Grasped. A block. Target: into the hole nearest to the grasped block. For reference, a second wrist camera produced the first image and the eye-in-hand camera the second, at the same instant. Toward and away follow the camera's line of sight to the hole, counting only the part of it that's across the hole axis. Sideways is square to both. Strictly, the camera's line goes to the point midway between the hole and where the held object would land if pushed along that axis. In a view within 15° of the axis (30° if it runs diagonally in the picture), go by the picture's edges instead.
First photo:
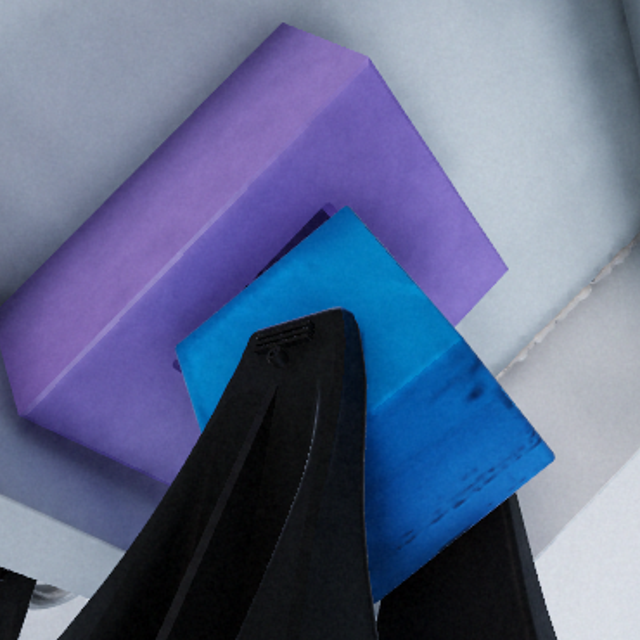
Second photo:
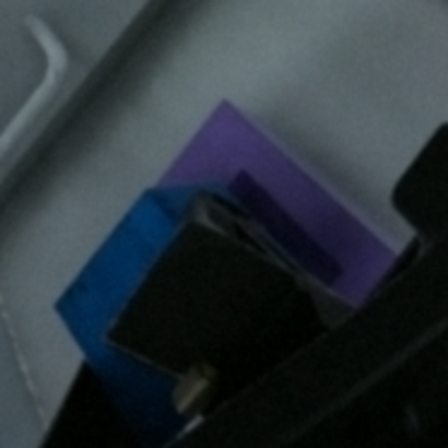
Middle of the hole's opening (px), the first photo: [311, 335]
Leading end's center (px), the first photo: [318, 332]
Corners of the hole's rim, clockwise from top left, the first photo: [328, 200], [426, 310], [297, 447], [169, 365]
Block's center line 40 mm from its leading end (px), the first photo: [393, 457]
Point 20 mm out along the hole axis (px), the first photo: [354, 380]
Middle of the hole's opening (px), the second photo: [245, 266]
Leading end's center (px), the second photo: [221, 275]
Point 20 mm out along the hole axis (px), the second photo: [219, 270]
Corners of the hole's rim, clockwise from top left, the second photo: [242, 167], [345, 270], [248, 378], [164, 262]
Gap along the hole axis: 7.5 mm
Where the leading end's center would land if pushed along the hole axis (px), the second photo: [230, 274]
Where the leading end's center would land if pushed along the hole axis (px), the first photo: [303, 316]
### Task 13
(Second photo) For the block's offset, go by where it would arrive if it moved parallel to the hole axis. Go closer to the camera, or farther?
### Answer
Closer.
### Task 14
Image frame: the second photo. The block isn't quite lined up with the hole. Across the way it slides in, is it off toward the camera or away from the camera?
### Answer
away
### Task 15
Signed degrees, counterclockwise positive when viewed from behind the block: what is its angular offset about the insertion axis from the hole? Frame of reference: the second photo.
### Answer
-2
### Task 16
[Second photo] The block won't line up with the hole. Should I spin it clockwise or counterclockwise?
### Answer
Spin it 2° counterclockwise.
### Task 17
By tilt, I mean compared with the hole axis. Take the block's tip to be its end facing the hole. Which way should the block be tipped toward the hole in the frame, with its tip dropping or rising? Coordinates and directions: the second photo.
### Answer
dropping
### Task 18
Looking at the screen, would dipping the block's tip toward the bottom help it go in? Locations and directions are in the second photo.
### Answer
Yes
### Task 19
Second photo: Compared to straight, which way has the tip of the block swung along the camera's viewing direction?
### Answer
Away from the camera
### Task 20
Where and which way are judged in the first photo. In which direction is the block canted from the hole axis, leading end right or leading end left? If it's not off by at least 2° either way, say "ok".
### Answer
Right
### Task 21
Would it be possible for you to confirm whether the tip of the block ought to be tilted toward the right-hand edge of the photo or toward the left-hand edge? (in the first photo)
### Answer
It ought to be tilted toward the left-hand edge.
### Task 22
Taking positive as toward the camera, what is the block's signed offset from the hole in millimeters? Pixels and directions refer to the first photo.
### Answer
+6.4 mm
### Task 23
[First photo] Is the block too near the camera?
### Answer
Yes
